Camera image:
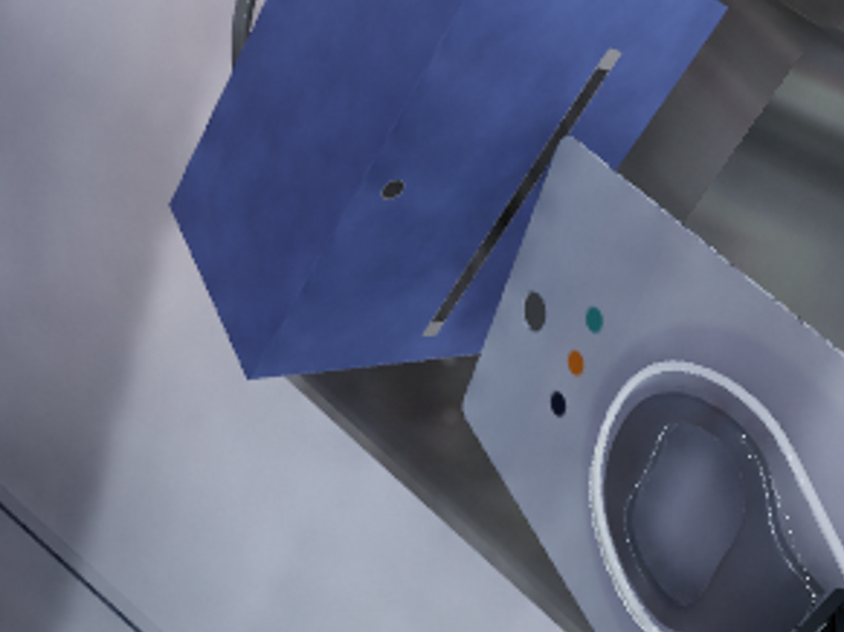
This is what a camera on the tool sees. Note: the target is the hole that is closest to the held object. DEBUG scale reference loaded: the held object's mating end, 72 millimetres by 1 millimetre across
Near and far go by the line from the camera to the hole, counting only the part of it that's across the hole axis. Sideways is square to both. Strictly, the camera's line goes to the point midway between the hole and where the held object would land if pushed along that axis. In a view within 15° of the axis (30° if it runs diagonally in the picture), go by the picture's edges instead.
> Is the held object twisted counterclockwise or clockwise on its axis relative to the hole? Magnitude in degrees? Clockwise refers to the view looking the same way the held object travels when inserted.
Counterclockwise, 10°
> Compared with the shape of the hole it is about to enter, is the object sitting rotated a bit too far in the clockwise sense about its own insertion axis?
No
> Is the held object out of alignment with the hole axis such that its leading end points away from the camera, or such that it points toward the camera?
Away
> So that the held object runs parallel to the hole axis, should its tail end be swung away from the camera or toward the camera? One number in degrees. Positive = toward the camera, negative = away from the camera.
-13
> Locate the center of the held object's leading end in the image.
(509, 280)
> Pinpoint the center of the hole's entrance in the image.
(514, 204)
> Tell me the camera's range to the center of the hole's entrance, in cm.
17.0 cm
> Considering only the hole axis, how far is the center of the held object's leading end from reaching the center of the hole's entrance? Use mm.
15.6 mm
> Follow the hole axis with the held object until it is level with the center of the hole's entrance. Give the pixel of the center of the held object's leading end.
(471, 233)
